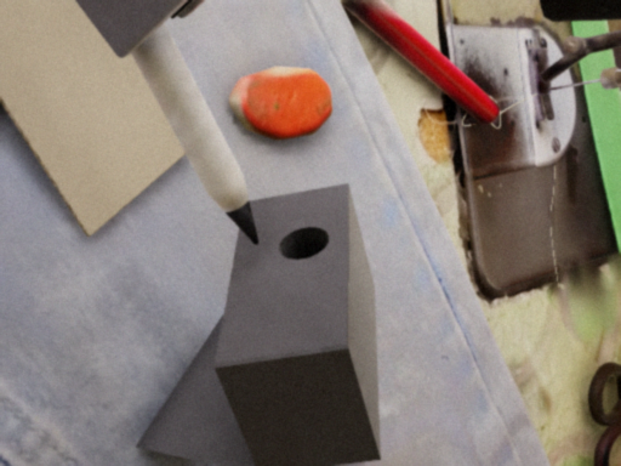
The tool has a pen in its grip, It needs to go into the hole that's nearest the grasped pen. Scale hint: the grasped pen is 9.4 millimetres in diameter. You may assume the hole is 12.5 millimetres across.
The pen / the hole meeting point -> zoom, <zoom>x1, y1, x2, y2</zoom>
<zoom>170, 120, 380, 330</zoom>
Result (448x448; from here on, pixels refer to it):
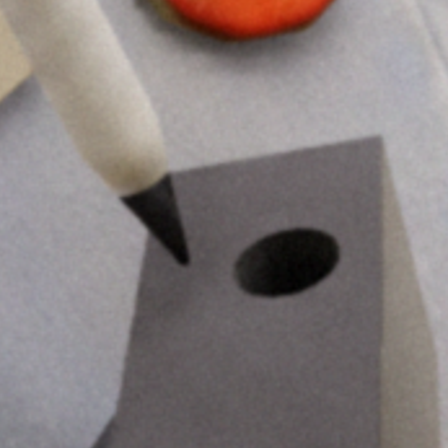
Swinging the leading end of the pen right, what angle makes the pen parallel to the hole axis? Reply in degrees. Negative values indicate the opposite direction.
-9
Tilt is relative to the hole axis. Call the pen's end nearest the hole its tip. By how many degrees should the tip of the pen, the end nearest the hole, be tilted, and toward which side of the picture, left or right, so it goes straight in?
9° to the left
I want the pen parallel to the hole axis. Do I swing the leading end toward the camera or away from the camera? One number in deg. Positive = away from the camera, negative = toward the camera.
10
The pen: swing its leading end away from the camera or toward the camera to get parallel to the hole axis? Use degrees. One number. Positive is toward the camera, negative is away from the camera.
-10
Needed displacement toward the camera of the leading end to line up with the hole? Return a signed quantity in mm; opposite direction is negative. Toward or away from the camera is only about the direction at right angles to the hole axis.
-1
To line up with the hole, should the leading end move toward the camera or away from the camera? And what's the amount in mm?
away, 1 mm
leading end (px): [187, 267]
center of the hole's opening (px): [286, 262]
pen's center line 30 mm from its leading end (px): [66, 39]
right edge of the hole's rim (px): [339, 244]
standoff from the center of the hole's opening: 4 mm
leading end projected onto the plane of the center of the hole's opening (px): [196, 293]
